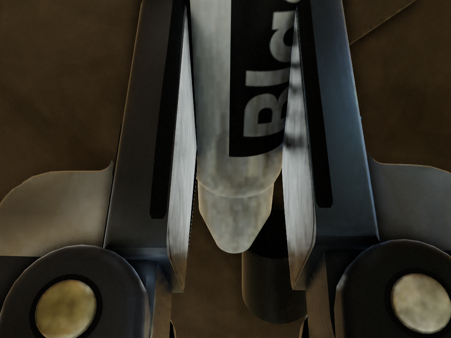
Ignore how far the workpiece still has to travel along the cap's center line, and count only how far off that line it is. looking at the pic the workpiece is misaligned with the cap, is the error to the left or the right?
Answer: to the left
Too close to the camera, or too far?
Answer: Too close.
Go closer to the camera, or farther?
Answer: Farther.
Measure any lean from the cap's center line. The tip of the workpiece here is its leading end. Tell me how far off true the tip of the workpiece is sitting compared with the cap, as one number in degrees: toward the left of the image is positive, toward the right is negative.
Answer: 7°
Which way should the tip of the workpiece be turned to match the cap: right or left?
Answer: Right
